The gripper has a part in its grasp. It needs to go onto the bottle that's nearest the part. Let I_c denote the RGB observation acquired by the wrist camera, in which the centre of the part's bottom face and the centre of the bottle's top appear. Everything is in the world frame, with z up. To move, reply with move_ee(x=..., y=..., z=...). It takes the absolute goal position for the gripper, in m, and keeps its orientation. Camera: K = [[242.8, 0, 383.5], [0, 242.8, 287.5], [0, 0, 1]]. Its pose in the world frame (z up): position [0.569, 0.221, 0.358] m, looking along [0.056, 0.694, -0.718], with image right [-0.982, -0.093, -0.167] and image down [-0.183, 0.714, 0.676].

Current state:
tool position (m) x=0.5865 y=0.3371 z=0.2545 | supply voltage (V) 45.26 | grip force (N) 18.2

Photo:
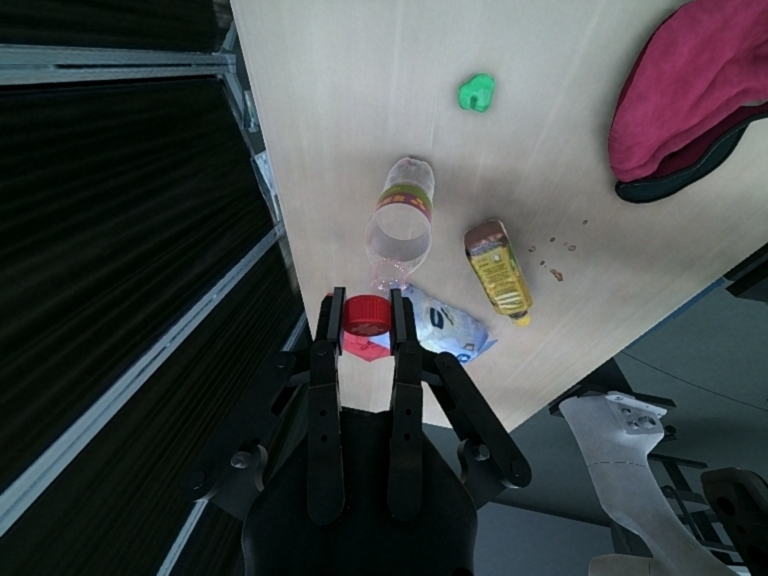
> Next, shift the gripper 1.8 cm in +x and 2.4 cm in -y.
move_ee(x=0.6045, y=0.3131, z=0.2545)

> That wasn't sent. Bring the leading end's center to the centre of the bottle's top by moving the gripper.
move_ee(x=0.5776, y=0.3440, z=0.2305)
